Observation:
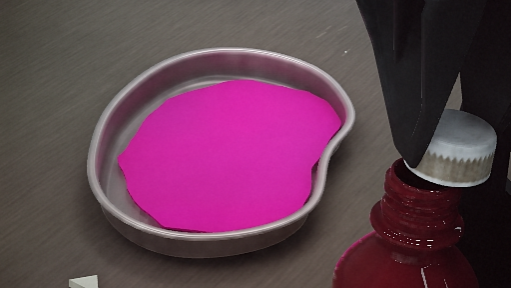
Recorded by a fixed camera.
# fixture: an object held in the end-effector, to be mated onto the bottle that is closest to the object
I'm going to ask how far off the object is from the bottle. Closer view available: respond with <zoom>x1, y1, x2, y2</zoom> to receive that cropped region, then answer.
<zoom>321, 90, 511, 280</zoom>
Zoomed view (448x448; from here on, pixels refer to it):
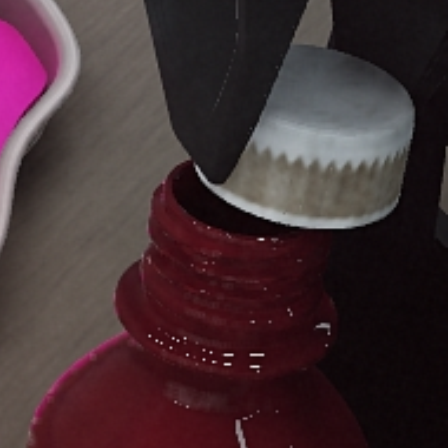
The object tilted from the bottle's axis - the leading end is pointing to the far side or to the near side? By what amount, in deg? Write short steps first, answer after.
Leading end at [296, 177]
10 mm back along its center line: [308, 117]
If it were straight, that would be at [306, 119]
The difference has a component of 2.1 px to the far side
At about 3.43 px/mm, that's 2.1 / 3.43 = 0.6 mm
Its back end leans asin(0.6 / 10) = 3° that way, so its leading end points to the near side
=> 3 deg to the near side
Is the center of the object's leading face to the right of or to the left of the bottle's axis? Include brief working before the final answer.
Leading end at [296, 177], bottle at [245, 195]
Gap along the axis ≈ 3.1 mm
Pushed straight on, it lands at [292, 195]
Its miss has a component of 46.5 px right
Scale that way ≈ 6.88 px/mm
Offset = 46.5 / 6.88 = 6.8 mm
=> right
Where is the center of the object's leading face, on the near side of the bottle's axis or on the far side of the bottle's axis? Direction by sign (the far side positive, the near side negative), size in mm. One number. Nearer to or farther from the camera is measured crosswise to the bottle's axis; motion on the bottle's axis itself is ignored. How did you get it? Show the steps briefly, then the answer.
Leading end at [296, 177], bottle at [245, 195]
Gap along the axis ≈ 3.1 mm
Pushed straight on, it lands at [292, 195]
Its miss has a component of 8.2 px to the far side
Scale that way ≈ 3.54 px/mm
Offset = 8.2 / 3.54 = 2.3 mm
=> 2.3
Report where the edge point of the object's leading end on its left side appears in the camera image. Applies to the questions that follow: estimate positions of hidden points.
[194, 157]
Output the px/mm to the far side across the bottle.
3.6
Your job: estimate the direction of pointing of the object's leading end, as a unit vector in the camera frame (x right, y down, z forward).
[-0.12, 0.88, 0.47]
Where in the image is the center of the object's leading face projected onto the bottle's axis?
[248, 177]
